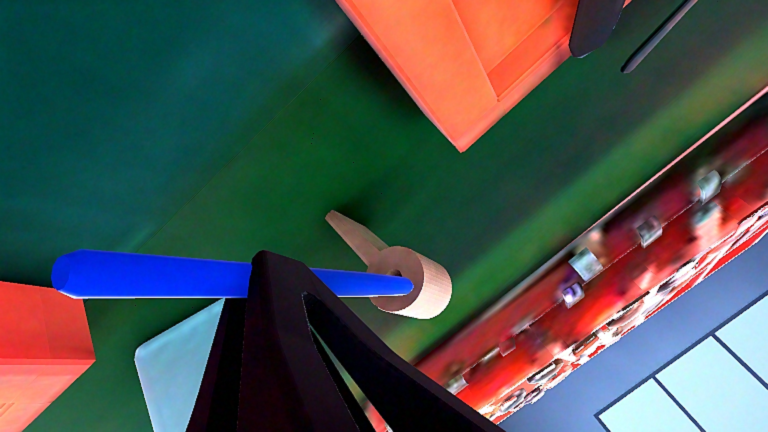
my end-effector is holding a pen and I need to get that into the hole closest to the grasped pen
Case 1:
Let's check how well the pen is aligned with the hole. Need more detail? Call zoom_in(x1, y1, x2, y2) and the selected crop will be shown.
zoom_in(380, 240, 480, 340)
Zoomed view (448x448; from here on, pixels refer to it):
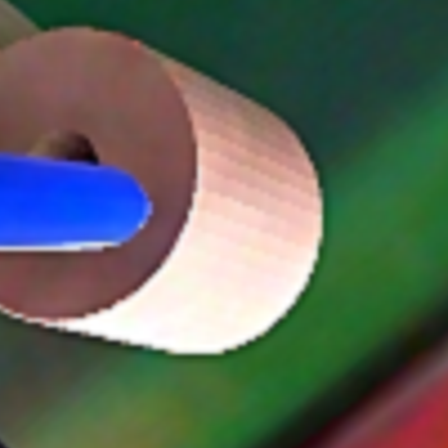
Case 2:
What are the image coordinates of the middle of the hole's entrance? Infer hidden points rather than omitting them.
(61, 171)
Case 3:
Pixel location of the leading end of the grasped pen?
(134, 207)
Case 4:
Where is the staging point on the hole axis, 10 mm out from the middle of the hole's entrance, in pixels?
(9, 152)
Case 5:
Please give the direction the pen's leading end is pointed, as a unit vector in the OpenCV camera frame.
[0.49, 0.15, 0.86]
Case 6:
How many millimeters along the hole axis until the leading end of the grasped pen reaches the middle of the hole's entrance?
2.9 mm
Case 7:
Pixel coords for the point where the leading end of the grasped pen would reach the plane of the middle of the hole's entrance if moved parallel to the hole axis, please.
(147, 212)
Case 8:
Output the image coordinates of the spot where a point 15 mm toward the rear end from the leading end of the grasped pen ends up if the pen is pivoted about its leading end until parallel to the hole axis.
(56, 180)
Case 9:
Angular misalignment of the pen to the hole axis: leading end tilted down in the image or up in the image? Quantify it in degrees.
7° up
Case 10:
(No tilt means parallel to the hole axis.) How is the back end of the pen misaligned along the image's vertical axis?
Tilted down
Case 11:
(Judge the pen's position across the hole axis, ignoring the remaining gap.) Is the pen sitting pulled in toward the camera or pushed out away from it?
Pulled in toward the camera, 9.4 mm.
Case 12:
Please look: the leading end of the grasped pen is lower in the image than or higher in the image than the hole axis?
lower
